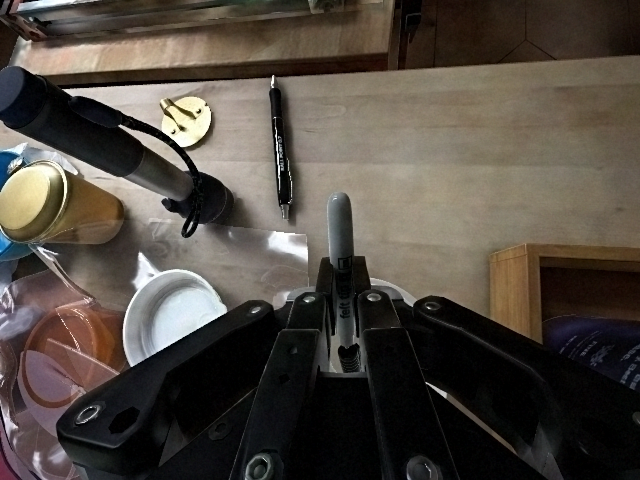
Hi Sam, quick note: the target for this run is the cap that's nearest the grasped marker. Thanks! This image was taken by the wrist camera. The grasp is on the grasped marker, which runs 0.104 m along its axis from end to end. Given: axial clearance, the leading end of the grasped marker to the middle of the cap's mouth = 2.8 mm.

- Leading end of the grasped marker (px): [346, 347]
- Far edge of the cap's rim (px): [345, 343]

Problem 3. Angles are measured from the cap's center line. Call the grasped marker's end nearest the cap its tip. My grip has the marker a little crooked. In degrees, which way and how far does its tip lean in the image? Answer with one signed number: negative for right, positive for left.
6°

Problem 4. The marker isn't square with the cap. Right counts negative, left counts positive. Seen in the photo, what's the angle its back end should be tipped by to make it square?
6°
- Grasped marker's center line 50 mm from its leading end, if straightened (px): [333, 288]
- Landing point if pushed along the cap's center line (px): [347, 350]

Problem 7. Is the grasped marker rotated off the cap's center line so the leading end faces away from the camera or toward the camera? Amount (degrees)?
Away, 2°

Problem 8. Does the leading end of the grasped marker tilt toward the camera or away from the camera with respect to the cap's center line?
Away
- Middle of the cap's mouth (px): [347, 350]
